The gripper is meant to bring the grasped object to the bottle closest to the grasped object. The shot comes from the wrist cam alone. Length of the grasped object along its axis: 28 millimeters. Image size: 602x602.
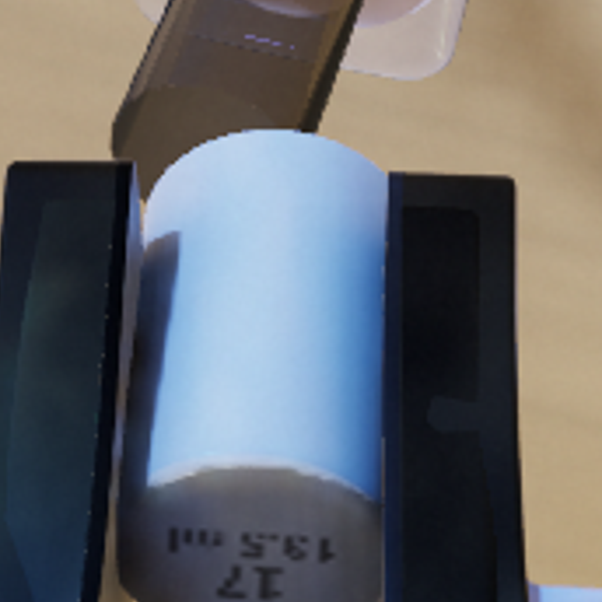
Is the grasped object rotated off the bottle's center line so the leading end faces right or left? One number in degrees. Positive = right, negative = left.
-10

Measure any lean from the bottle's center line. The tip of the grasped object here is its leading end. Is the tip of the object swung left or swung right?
It's swung left.

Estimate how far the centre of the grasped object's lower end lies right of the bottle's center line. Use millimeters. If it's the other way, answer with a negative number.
+6

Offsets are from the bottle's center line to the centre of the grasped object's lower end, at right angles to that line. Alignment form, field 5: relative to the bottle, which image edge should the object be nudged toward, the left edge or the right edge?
Left edge

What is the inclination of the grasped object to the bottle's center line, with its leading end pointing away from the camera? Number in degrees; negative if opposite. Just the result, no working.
+4

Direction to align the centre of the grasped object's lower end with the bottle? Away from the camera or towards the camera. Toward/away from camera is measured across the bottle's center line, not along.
Away

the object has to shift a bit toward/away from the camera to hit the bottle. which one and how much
away, 4 mm
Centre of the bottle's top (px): (203, 160)
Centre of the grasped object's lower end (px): (278, 230)
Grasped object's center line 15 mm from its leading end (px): (264, 398)
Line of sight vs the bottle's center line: 44 degrees

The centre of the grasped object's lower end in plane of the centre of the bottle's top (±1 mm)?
No
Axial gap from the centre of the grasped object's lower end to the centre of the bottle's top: 8 mm
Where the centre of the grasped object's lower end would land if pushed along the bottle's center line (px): (307, 150)
